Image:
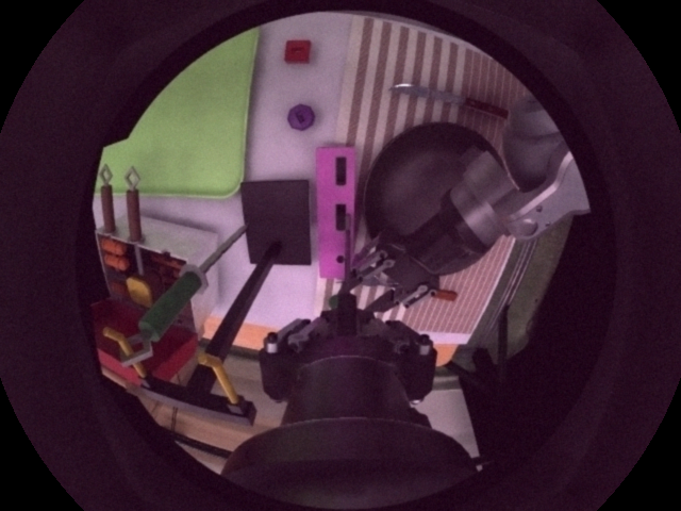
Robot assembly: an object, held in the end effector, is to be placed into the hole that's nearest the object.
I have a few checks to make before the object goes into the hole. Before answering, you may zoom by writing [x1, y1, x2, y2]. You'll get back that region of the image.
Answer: [260, 160, 400, 300]
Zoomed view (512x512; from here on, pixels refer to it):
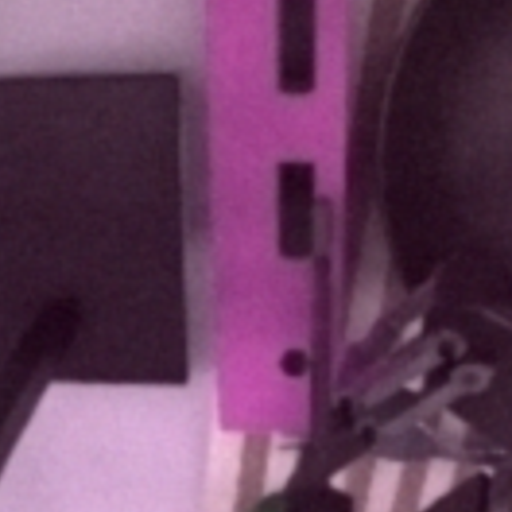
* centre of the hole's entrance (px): (295, 211)
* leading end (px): (322, 226)
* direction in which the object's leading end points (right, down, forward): [0.03, -0.80, 0.60]
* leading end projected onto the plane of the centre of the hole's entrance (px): (322, 217)
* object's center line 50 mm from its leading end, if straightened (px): (322, 285)
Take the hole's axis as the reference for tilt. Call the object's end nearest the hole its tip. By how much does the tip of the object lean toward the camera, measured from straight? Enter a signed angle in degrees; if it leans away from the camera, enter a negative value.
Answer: 27°
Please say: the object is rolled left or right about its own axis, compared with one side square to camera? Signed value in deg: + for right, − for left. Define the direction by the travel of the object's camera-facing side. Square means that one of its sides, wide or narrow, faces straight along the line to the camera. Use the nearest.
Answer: 0
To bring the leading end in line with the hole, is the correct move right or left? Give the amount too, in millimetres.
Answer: left, 8.7 mm
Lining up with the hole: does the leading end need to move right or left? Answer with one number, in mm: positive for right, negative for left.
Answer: -8.7
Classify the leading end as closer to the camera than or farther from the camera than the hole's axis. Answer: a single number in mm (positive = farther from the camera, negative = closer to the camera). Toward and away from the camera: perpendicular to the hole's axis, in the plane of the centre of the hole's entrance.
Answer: 1.5
